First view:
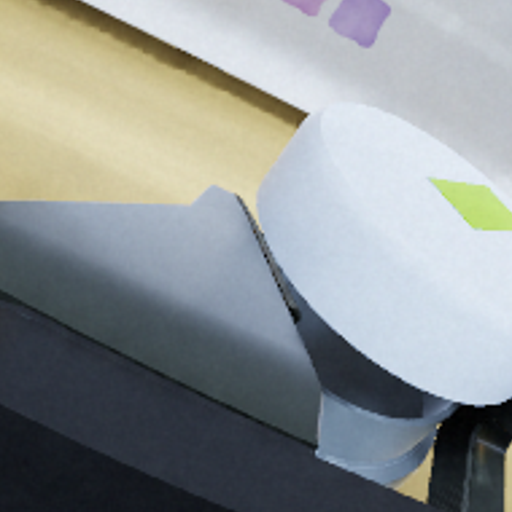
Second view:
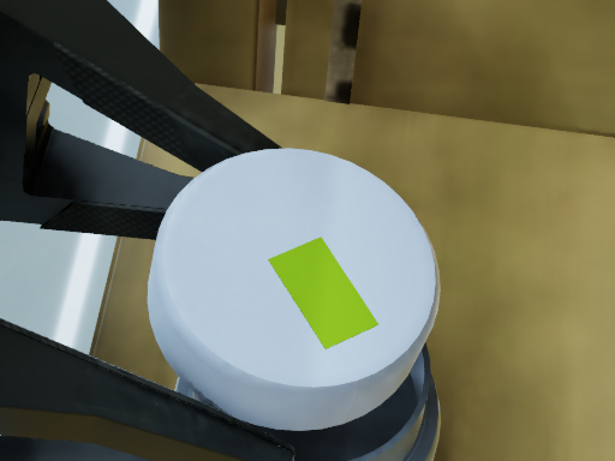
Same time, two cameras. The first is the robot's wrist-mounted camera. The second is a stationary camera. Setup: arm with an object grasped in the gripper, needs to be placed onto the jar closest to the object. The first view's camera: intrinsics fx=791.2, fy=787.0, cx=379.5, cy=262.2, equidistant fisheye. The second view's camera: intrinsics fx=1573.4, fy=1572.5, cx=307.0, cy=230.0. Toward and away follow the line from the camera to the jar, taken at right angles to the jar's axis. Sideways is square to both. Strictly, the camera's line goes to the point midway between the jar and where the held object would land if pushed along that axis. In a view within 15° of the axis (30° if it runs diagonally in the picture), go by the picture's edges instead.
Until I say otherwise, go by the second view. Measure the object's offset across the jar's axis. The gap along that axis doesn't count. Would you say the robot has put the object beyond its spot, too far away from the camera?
Yes
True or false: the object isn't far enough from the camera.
False
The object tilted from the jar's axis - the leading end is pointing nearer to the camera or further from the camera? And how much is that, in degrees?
further, 4°
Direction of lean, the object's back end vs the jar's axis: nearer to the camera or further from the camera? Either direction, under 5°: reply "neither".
neither
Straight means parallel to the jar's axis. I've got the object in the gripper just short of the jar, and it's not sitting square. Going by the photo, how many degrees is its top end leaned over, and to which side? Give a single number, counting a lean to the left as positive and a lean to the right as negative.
-7°
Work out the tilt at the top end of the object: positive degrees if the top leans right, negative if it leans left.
+7°
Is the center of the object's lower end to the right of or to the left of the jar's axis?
left
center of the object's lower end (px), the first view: (395, 279)
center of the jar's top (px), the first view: (365, 314)
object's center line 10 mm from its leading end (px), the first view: (439, 228)
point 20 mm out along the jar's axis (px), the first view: (440, 229)
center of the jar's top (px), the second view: (312, 363)
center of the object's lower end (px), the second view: (286, 304)
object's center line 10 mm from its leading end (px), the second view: (296, 274)
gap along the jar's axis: 13 mm
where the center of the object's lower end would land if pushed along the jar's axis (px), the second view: (283, 344)
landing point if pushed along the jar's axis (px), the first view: (348, 331)
